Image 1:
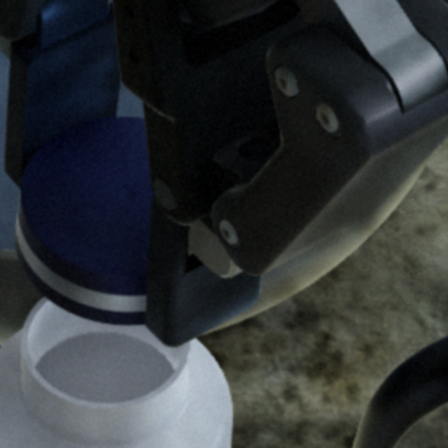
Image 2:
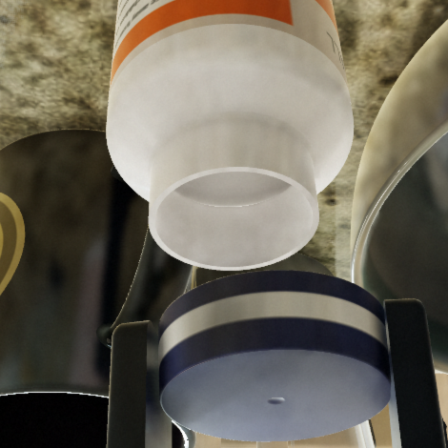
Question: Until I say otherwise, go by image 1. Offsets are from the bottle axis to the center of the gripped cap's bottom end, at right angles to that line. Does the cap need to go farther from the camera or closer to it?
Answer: Closer to the camera, by 8.7 mm.
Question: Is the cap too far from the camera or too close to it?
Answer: Too far from the camera, by 8.7 mm.
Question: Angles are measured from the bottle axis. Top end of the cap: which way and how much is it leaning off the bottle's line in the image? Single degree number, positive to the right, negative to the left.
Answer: 2°
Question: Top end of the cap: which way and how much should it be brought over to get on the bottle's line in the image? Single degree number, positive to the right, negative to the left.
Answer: -2°
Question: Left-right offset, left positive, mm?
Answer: -2.8 mm
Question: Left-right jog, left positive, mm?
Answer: 2.8 mm
